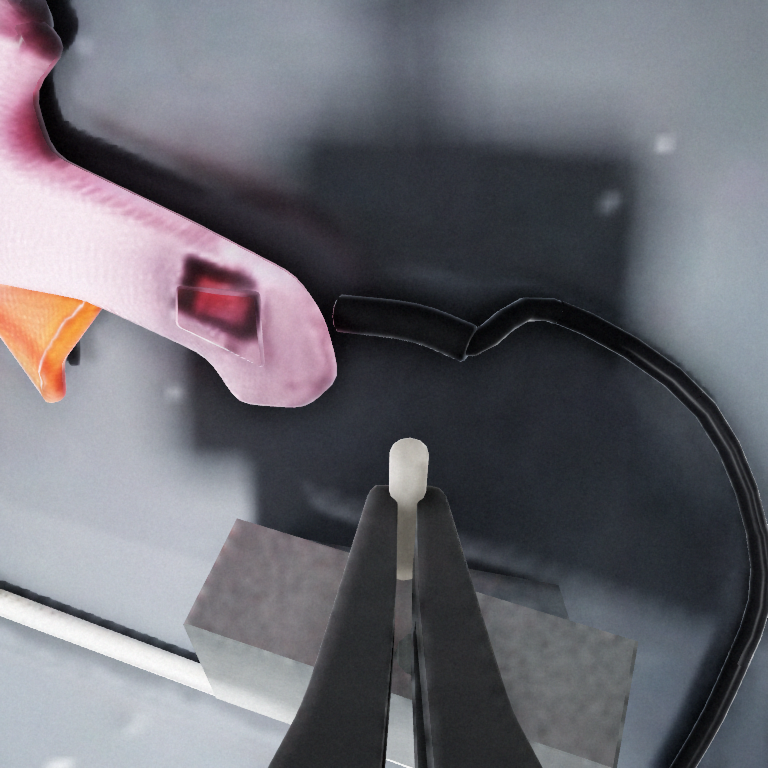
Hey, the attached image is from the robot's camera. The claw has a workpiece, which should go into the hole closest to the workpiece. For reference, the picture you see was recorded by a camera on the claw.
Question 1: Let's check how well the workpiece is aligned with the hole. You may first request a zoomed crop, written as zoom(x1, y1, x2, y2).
zoom(250, 458, 560, 768)
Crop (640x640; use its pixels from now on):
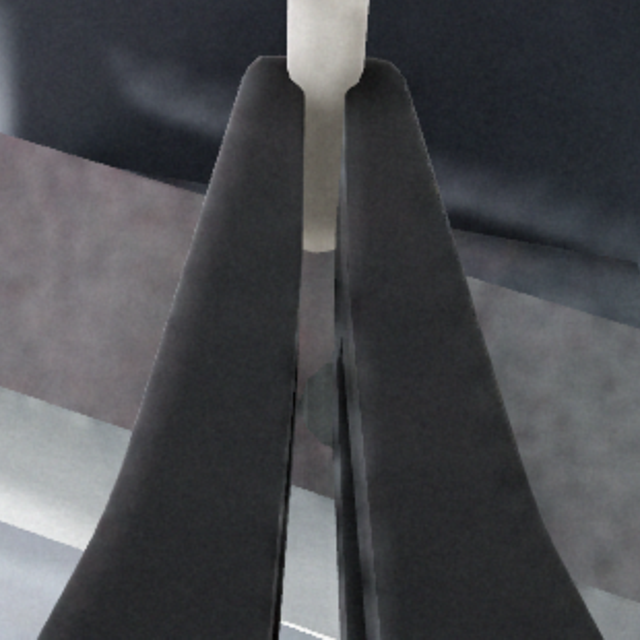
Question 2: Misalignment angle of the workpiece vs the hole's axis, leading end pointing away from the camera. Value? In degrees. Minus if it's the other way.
-2
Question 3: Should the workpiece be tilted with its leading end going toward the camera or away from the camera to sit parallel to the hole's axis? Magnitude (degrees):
2° away
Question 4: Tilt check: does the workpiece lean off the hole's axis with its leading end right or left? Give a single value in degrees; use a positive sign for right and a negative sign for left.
-1
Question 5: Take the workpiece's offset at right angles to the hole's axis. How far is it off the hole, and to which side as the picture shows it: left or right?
2.7 mm to the left
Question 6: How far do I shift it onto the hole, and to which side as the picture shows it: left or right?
2.7 mm to the right
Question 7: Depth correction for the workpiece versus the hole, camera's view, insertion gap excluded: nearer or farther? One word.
nearer
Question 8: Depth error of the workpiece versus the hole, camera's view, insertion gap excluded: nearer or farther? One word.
farther
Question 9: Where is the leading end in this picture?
[317, 225]
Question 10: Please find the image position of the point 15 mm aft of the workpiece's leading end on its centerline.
[323, 108]
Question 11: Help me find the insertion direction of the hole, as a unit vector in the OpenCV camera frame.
[0.01, 0.62, 0.78]
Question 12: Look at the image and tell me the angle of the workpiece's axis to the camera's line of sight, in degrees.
28
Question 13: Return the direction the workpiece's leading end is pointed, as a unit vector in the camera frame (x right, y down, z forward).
[-0.01, 0.64, 0.77]
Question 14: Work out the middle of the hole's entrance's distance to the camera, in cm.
14.7 cm
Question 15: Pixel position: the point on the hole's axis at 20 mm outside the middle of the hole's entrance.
[354, 291]
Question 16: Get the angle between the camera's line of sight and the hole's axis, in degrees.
22
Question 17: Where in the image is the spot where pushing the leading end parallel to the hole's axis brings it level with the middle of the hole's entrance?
[314, 358]
